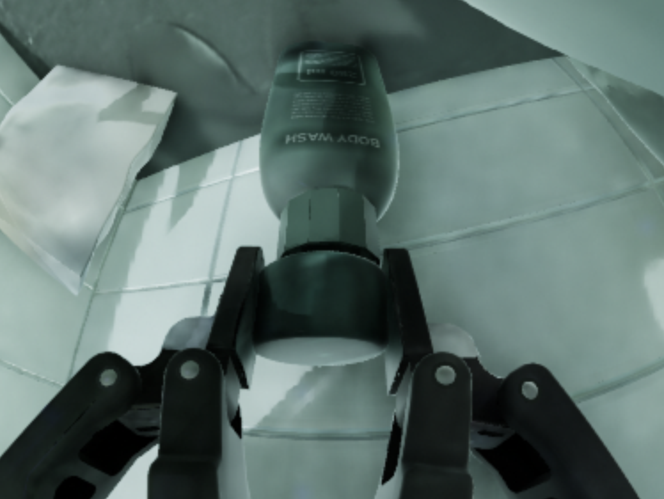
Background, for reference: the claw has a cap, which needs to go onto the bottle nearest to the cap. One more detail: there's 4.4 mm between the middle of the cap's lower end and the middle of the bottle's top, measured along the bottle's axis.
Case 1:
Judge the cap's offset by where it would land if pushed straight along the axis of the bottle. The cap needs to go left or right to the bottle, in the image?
Right
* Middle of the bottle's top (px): (328, 269)
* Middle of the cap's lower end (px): (322, 278)
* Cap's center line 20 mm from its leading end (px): (321, 342)
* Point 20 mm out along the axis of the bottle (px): (327, 330)
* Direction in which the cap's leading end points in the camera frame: [0.06, -0.79, 0.62]
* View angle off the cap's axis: 62.9 deg
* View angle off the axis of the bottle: 61.9 deg
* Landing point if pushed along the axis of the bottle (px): (323, 265)
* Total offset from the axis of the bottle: 2.9 mm
